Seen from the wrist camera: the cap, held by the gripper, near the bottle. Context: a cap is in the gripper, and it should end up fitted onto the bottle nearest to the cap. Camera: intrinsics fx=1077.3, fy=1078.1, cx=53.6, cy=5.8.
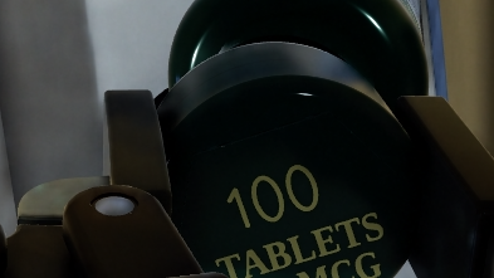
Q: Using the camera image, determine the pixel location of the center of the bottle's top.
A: [281, 120]
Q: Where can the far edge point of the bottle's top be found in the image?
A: [256, 199]
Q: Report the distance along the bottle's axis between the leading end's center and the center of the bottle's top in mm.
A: 20 mm
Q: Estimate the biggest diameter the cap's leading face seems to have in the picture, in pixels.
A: 253
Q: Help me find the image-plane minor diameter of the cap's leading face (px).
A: 227
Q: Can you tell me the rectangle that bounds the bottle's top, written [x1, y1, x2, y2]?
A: [193, 34, 373, 204]
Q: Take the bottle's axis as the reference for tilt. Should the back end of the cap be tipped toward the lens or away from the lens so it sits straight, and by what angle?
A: Toward the lens, 2°
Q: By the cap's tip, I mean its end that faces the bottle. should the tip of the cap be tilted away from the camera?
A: yes
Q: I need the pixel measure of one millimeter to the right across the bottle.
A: 5.9
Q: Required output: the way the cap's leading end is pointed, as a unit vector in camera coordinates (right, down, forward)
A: [0.04, -0.29, 0.96]
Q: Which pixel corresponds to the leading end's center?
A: [268, 158]
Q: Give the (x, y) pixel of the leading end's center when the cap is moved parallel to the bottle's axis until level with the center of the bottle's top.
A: [280, 121]
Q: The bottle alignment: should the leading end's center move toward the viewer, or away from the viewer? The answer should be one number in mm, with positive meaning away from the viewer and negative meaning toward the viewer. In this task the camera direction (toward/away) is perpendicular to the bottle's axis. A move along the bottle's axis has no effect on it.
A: 0
